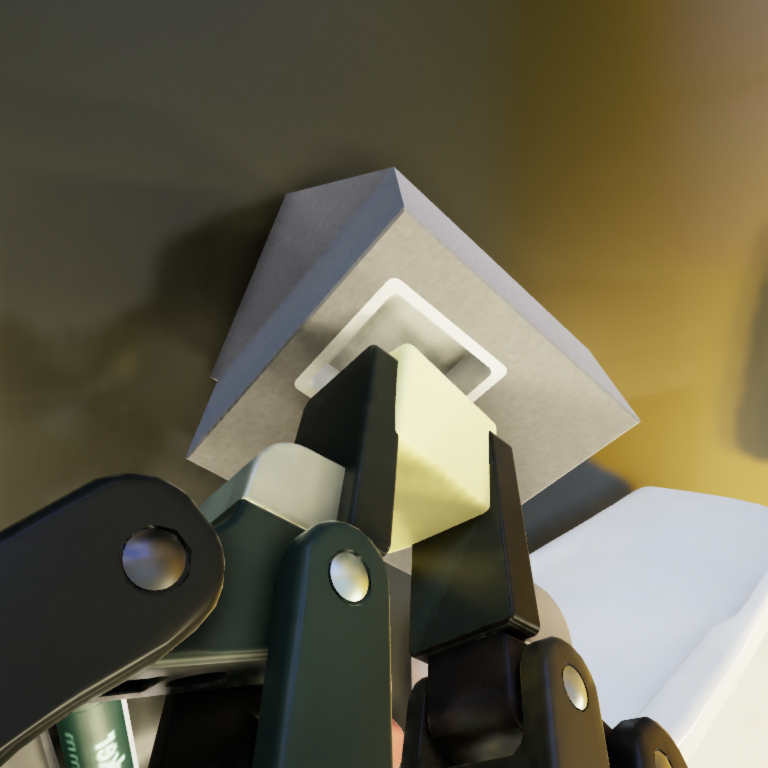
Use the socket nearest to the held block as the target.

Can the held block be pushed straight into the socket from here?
Not yet. Swing the held block's back end 11 degrees to the right and 9 degrees toward the viewer, pivoting on its leading end. Twist it 6 degrees anticlockwise, as seen from its back end. Move the held block 3 mm toward the viewer. Then push it straight in.
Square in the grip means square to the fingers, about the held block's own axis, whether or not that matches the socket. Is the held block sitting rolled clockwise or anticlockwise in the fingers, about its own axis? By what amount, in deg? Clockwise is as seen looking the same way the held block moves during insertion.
clockwise, 7 degrees
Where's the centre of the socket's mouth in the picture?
(400, 377)
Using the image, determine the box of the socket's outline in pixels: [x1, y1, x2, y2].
[307, 291, 494, 448]
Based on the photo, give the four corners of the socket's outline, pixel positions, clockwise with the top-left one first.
(394, 291), (494, 371), (405, 448), (307, 384)
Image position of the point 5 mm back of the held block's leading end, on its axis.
(400, 430)
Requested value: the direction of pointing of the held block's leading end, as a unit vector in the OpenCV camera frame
[0.13, -0.70, 0.70]
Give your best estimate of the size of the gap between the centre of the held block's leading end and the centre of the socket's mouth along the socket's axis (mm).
8 mm
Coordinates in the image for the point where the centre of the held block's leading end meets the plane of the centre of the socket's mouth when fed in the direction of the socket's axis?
(400, 389)
